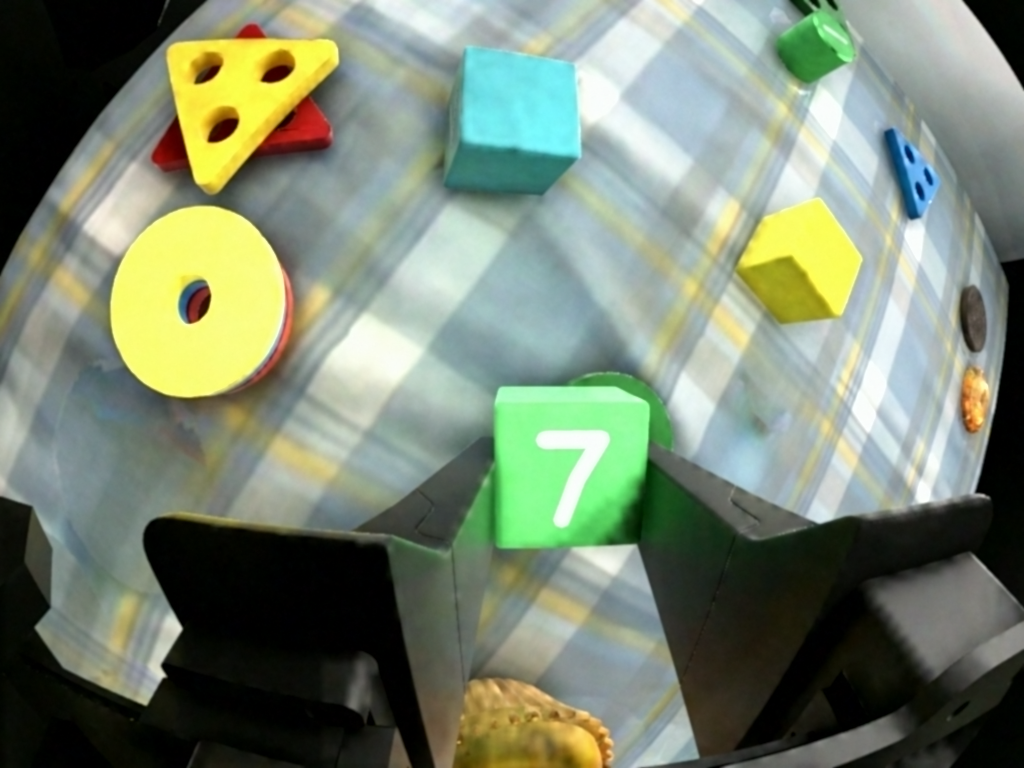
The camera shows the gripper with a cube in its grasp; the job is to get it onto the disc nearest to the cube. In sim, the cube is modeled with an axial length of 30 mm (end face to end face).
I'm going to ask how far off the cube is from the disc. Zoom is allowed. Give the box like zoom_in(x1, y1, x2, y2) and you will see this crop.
zoom_in(250, 190, 700, 640)
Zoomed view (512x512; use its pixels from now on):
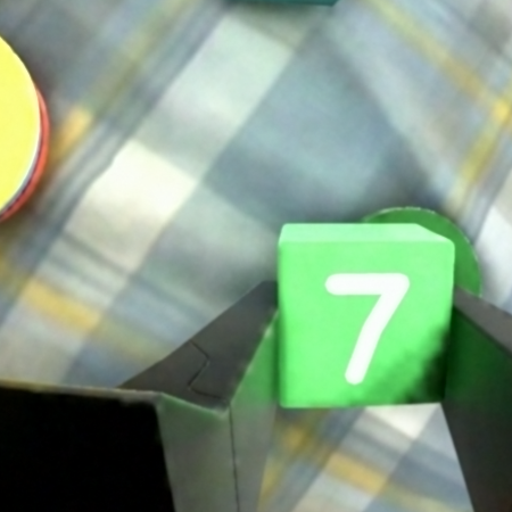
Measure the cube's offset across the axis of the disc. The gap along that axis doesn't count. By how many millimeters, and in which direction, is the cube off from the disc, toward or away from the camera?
19.8 mm toward the camera
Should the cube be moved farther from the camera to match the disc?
Yes
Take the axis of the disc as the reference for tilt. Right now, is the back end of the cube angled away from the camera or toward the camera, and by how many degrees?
Toward the camera, 13 degrees
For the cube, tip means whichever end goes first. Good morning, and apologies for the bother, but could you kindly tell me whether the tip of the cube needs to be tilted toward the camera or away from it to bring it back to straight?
Toward
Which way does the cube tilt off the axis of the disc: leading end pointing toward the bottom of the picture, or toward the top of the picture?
up
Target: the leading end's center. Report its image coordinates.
(350, 290)
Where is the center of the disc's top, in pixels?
(410, 295)
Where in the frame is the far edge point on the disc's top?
(477, 318)
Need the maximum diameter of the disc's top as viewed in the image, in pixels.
174 px
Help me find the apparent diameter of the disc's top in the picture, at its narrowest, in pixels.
152 px
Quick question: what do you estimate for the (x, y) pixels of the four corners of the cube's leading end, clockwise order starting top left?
(282, 223), (418, 223), (413, 352), (283, 354)
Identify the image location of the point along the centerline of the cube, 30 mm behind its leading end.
(366, 328)
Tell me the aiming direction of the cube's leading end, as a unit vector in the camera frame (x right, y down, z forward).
[0.00, -0.09, 1.00]
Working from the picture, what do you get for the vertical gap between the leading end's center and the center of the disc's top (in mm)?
9.1 mm
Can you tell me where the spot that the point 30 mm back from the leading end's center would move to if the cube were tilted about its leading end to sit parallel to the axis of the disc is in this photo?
(411, 313)
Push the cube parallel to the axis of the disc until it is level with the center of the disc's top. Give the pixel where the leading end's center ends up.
(336, 285)
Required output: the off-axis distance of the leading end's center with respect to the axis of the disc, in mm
20.0 mm
